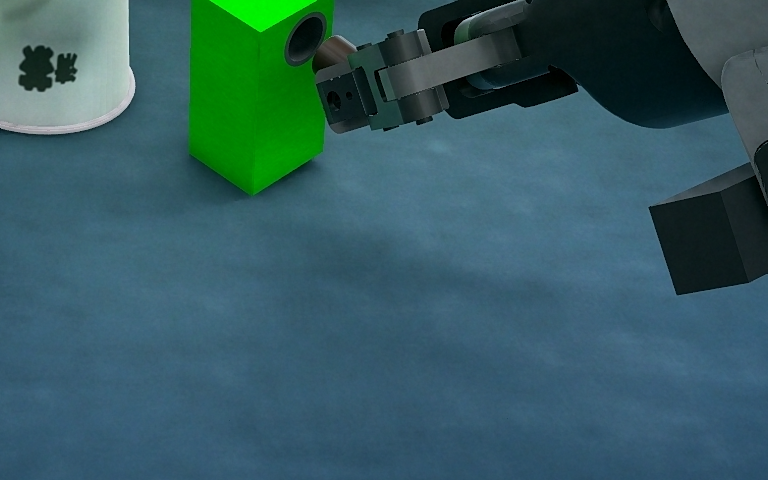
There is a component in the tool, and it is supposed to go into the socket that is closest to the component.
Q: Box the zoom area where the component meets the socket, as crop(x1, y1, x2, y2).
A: crop(250, 0, 350, 100)
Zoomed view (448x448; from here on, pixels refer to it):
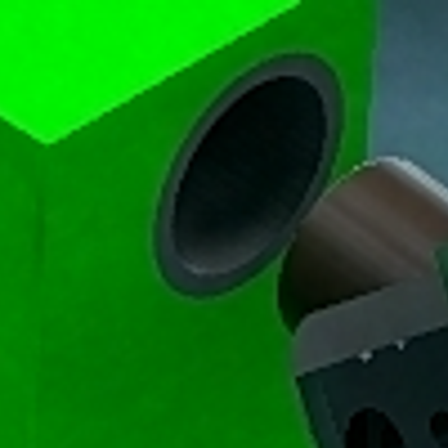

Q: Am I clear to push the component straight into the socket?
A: Not yet. Swing the component's back end 3° toward the top of the picture and 4° to the far side, pivoting on its leading end. Shift the component 0.6 mm toward the top of the picture and 0.7 mm to the near side. Then slide it straight in.
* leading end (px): (353, 249)
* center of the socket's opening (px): (249, 175)
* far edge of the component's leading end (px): (403, 281)
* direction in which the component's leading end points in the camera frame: [-0.68, -0.52, 0.51]
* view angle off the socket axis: 58°
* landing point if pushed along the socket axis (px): (249, 184)
